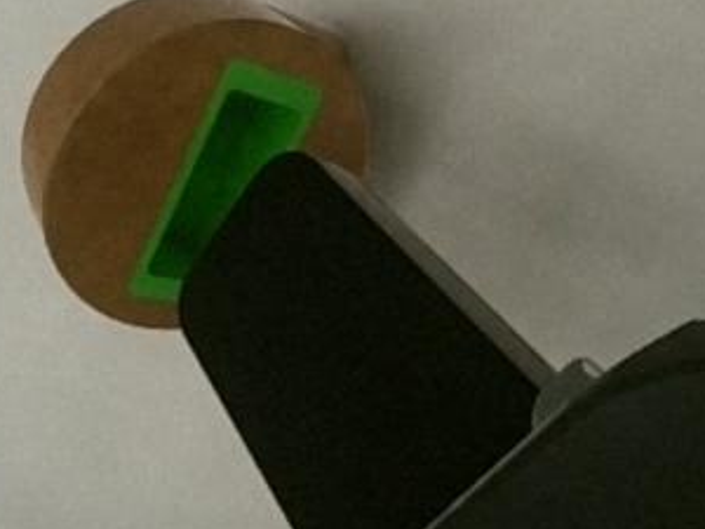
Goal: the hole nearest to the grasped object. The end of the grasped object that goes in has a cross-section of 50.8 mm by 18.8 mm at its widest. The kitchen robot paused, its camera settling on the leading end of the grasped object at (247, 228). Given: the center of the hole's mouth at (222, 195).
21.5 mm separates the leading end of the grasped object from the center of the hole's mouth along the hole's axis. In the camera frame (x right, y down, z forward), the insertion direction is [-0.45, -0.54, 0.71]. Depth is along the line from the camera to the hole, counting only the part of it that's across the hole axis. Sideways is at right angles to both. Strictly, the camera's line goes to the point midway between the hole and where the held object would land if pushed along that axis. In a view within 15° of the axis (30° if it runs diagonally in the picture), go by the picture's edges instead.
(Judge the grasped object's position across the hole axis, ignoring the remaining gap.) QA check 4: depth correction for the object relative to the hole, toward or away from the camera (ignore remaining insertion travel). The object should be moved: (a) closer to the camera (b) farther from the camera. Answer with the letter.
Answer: b
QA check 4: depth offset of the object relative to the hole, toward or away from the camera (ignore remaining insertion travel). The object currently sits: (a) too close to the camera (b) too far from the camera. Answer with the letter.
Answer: a
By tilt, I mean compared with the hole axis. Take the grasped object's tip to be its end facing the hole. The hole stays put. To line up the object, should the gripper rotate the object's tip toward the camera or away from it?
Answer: Rotate the tip 6° away from the camera.
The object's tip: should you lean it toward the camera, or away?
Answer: away
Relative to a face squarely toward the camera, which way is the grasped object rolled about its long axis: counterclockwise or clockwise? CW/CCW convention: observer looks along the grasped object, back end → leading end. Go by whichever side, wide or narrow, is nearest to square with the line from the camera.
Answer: counterclockwise
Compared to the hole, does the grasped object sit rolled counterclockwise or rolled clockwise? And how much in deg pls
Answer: clockwise, 8 deg
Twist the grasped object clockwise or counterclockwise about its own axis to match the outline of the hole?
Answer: counterclockwise
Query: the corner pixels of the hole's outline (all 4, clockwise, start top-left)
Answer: (229, 85), (304, 112), (217, 285), (144, 275)
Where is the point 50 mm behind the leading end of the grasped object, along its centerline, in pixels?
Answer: (369, 389)
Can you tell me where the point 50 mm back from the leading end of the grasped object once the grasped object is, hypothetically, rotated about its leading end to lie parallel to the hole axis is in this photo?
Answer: (366, 375)
